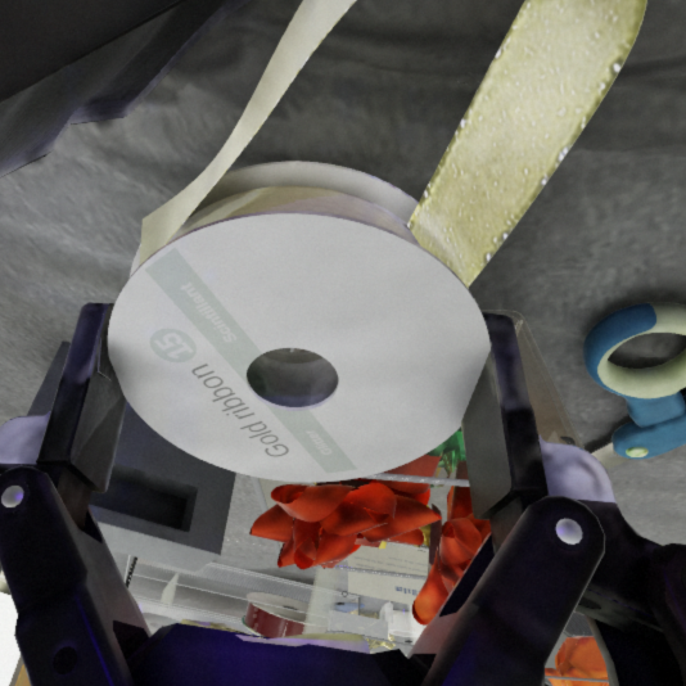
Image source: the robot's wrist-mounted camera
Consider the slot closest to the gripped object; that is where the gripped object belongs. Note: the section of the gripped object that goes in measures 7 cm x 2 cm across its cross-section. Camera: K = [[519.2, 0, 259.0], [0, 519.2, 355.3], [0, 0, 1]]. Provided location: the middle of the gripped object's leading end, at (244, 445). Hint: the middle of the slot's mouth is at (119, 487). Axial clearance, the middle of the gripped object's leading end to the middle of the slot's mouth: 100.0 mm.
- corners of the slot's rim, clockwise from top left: (47, 442), (199, 488), (189, 532), (28, 487)
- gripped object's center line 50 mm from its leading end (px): (305, 322)
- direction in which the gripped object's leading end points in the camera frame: [-0.29, 0.67, 0.69]
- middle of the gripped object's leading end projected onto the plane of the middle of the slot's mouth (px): (164, 528)

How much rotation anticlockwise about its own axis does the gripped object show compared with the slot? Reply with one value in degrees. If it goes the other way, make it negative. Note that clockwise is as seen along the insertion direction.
0

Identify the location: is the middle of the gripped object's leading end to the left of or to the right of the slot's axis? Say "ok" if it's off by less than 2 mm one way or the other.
right

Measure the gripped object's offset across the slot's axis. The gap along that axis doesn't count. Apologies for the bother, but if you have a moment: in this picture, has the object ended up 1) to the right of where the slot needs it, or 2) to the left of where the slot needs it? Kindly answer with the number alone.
1

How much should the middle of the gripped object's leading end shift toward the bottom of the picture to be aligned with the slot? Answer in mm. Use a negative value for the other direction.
-16

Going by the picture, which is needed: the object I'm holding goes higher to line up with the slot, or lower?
higher

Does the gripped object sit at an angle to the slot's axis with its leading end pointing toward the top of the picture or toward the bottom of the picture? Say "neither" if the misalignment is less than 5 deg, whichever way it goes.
down

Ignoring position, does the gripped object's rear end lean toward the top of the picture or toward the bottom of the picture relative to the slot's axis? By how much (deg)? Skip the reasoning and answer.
up, 11 deg
